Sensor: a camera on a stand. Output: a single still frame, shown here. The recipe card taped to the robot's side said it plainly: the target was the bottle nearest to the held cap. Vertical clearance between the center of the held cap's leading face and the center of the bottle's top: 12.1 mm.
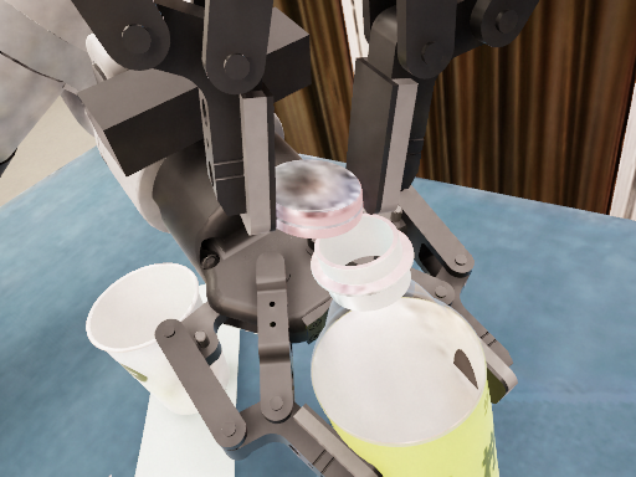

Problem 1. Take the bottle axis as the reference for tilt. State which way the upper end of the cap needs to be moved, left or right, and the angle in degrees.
Left, 16 degrees

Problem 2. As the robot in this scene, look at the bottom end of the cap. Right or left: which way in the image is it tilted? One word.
left

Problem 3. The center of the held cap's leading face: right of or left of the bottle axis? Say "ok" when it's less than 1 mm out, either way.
Left

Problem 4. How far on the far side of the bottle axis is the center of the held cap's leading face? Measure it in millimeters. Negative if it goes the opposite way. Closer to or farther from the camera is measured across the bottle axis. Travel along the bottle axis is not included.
3.6

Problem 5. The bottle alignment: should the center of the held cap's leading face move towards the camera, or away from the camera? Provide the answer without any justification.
Towards
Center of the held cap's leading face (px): (312, 208)
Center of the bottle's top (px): (355, 239)
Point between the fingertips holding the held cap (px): (314, 186)
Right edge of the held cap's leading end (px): (361, 206)
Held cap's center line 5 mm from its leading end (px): (313, 193)
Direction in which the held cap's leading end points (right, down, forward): [-0.06, 0.78, 0.62]
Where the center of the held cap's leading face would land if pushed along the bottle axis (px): (321, 239)
